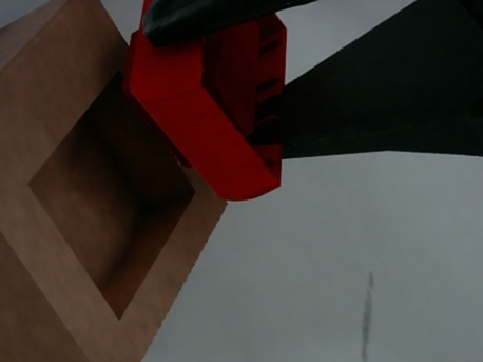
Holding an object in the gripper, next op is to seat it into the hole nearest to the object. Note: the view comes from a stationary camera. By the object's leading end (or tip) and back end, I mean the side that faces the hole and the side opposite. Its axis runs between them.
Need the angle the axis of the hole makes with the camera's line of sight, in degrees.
62
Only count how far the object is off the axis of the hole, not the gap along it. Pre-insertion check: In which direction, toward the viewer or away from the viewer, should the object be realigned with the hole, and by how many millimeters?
Toward the viewer, 24 mm
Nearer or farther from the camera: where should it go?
nearer
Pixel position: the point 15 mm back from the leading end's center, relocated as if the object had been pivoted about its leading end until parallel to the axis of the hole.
(213, 73)
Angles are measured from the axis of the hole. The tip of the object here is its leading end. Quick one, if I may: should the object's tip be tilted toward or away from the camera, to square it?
Away
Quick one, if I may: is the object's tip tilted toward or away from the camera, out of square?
Toward
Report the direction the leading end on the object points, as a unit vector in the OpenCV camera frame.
[-0.83, 0.41, 0.37]
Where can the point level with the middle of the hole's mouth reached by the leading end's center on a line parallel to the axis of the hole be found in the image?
(135, 113)
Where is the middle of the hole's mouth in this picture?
(118, 188)
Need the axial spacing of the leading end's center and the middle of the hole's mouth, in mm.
7
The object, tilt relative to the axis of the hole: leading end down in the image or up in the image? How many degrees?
1 deg down
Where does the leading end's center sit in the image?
(159, 100)
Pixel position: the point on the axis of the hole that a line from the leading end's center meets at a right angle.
(144, 175)
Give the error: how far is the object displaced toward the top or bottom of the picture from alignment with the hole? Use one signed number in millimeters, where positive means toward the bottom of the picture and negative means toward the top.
-13 mm
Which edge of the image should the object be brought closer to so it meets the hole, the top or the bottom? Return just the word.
bottom
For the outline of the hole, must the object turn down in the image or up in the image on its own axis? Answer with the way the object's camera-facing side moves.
up
